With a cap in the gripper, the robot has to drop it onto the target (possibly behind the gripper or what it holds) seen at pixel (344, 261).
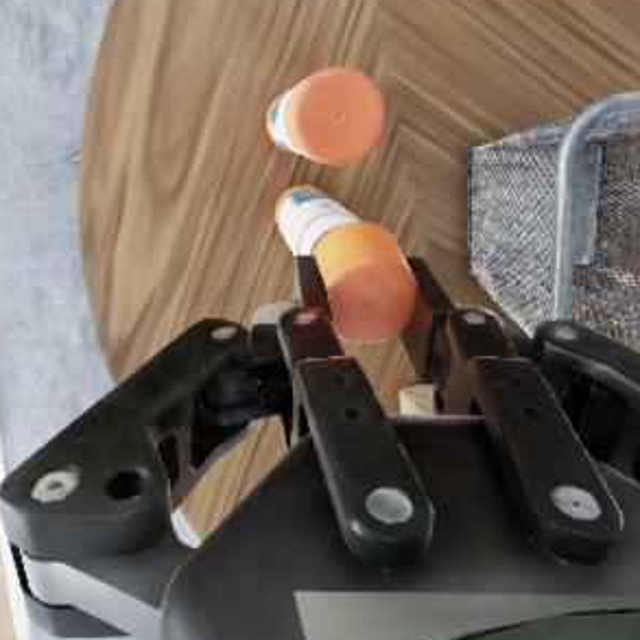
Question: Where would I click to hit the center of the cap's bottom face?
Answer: x=356, y=262
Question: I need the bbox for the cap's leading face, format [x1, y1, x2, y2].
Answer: [311, 221, 400, 301]
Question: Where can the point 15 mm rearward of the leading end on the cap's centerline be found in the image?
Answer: x=364, y=286
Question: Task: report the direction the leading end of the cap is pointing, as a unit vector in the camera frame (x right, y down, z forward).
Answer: [-0.06, -0.49, 0.87]
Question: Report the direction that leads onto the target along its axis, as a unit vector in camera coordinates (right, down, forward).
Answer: [-0.12, -0.27, 0.95]
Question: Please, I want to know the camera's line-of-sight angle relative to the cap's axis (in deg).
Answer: 29
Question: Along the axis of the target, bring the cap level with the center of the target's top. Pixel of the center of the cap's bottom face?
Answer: x=351, y=258
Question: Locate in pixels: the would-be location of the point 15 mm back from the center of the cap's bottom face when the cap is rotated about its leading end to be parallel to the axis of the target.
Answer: x=368, y=275
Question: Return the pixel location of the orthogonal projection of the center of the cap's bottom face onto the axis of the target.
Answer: x=348, y=265
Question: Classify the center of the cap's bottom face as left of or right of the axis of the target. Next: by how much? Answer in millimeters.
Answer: 2 mm right
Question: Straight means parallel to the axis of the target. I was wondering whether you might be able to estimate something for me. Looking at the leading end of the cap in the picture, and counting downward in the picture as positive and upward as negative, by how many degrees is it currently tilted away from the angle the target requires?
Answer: -14°
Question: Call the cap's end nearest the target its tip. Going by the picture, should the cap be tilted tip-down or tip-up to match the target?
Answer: tip-down
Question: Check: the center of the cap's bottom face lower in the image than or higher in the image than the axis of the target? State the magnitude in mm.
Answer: 1 mm higher
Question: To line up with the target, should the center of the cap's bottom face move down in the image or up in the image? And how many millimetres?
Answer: 1 mm down
